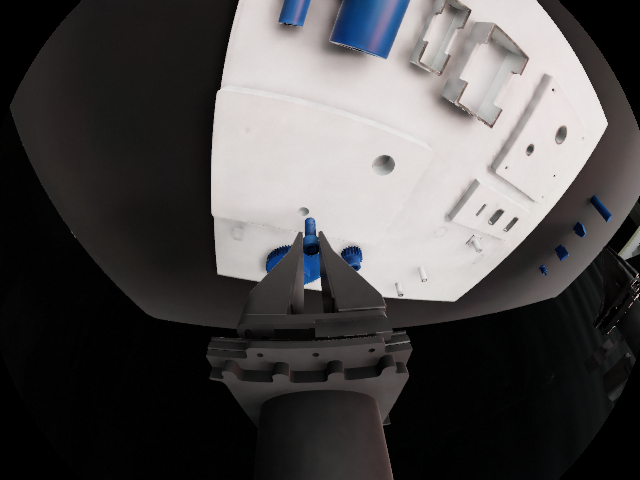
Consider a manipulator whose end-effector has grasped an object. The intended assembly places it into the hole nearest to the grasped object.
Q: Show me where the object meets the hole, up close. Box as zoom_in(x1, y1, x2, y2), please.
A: zoom_in(250, 160, 350, 260)
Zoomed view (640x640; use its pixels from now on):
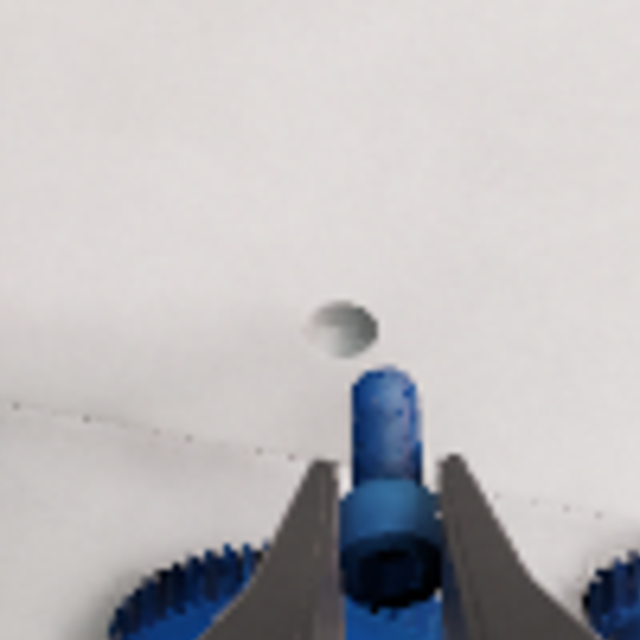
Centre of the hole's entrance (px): (340, 331)
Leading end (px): (384, 392)
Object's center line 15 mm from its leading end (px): (387, 483)
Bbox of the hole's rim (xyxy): [305, 303, 376, 358]
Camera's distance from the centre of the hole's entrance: 18.6 cm
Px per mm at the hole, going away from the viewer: 6.1
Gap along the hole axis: 13.3 mm
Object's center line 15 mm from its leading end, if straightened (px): (383, 485)
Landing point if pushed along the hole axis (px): (385, 320)

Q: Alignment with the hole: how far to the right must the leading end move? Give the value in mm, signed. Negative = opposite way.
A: -5.4

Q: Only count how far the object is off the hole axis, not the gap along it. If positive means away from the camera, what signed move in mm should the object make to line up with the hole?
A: +2.0 mm

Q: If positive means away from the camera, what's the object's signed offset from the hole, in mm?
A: -2.0 mm
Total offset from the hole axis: 5.8 mm
